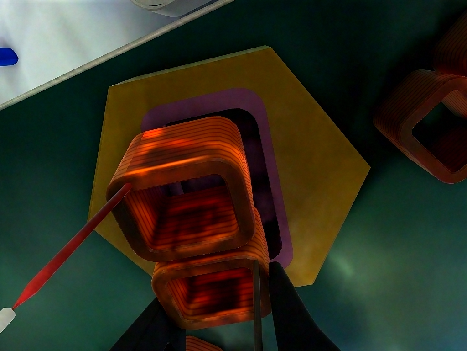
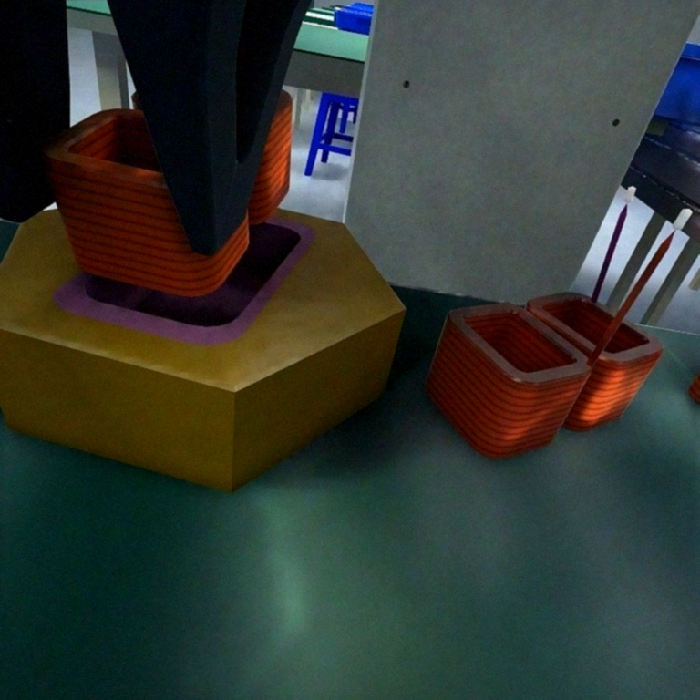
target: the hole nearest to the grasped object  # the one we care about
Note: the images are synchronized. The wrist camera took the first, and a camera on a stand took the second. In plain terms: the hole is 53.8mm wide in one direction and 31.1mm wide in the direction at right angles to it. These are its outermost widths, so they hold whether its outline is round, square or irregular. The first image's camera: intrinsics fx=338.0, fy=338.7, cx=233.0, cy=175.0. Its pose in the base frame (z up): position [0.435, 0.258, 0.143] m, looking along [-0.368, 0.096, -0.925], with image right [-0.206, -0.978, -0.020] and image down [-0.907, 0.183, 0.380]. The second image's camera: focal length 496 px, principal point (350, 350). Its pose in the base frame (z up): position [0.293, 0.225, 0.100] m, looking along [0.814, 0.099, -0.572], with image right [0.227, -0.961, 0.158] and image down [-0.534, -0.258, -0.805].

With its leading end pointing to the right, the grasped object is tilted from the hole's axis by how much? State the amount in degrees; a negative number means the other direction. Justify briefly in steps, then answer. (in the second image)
Leading end at (196, 219)
10 mm back along its center line: (191, 177)
If it were straight, that would be at (195, 174)
The difference has a component of 3.8 px to the left
At about 4.93 px/mm, that's 3.8 / 4.93 = 0.8 mm
Its back end leans asin(0.8 / 10) = 5° that way, so its leading end points to the right
Answer: 5
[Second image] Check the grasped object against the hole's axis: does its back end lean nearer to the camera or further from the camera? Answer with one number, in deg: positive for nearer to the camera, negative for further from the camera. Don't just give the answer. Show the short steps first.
Leading end at (196, 219)
10 mm back along its center line: (191, 177)
If it were straight, that would be at (195, 174)
The difference has a component of 2.3 px nearer to the camera
At about 1.51 px/mm, that's 2.3 / 1.51 = 1.5 mm
Its back end leans asin(1.5 / 10) = 9° that way, so its leading end points further from the camera
Answer: 9
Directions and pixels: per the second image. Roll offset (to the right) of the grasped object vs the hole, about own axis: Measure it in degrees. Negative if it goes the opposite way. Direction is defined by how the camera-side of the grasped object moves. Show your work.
Across its leading end, its midline runs from (135, 204) to (259, 234)
Matched to the hole, that would run from (135, 204) to (259, 234)
So it's rolled about 0°
Answer: 0
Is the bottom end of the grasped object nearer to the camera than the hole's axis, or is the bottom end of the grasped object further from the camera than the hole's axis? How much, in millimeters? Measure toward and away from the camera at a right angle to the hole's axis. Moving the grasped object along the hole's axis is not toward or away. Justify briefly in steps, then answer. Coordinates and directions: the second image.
The second image: leading end at (196, 219), hole at (209, 257)
The first image: leading end at (205, 203), hole at (222, 197)
Let g be the gap along the axis, d the offset away from the second image's camera, and s the offset to the right in the second image
s ≈ -2.6 mm
In the second image it looks 8.4 mm out along the axis: 0.9 g + 0.44 d + 0.01 s = 8.4
In the first image it looks 2.3 mm out along the axis: 0.44 g - 0.63 d - 0.64 s = 2.3
Solving: g = 7.3 mm, d = 4.1 mm
Answer: Further, 4.1 mm
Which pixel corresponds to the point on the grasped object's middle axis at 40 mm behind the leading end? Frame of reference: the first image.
(194, 327)
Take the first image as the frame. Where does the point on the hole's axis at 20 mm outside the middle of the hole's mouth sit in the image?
(218, 231)
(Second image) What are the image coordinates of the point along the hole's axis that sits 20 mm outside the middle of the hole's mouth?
(208, 169)
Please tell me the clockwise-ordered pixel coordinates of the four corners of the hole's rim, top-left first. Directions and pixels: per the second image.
(68, 293), (199, 206), (306, 232), (224, 334)
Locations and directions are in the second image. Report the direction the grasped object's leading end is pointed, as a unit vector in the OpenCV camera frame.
[-0.12, 0.70, 0.70]
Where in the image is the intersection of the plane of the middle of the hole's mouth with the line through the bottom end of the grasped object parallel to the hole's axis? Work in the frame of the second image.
(197, 249)
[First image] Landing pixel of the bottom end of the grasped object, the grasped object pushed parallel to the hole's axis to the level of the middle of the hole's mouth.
(207, 193)
